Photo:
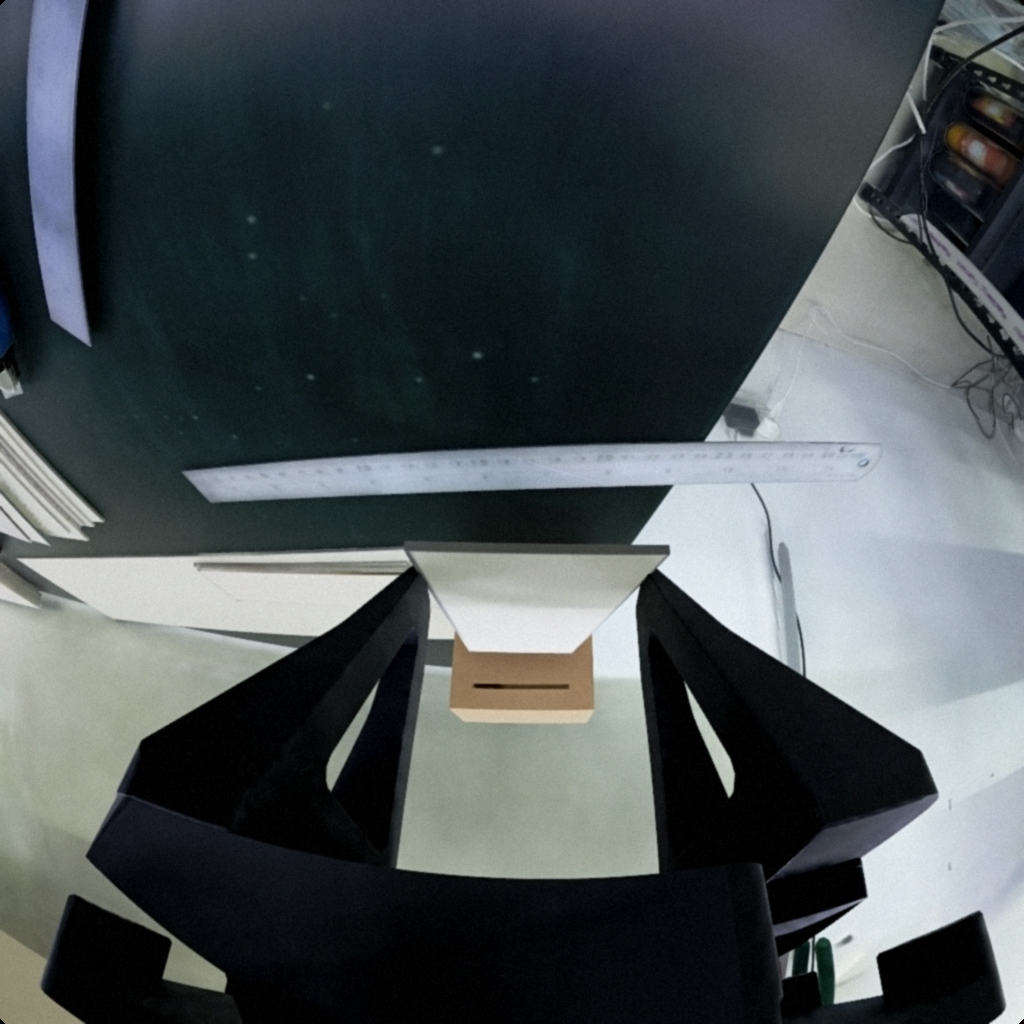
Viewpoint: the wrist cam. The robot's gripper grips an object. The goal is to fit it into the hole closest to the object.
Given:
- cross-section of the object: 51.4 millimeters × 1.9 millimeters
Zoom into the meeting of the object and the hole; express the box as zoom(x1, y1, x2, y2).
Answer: zoom(240, 320, 660, 740)
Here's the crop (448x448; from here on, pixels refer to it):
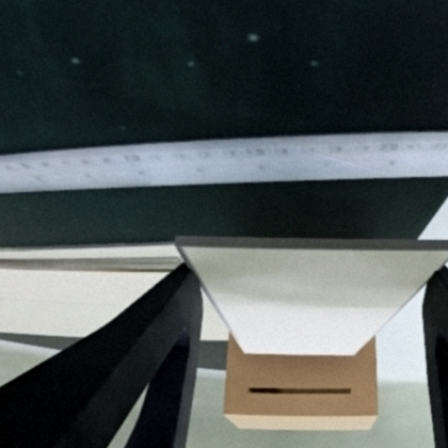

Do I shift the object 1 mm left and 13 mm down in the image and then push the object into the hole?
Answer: No. Tilt the object's rear end 3.8° left and 9.2° up in the image, pivoting on its leading end. Then make that move, and guide it straight in.
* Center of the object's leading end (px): x=299, y=352
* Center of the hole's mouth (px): x=299, y=391
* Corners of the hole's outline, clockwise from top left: x=248, y=387, x=350, y=388, x=351, y=393, x=247, y=392
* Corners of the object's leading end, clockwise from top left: x=244, y=349, x=353, y=351, x=353, y=355, x=244, y=353
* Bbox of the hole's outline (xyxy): [247, 387, 351, 393]
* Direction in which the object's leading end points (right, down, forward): [0.00, 0.39, 0.92]
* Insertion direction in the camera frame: [0.06, 0.53, 0.85]
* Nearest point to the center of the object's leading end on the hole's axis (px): x=296, y=380
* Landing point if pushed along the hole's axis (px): x=301, y=365
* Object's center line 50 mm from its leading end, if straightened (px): x=293, y=317
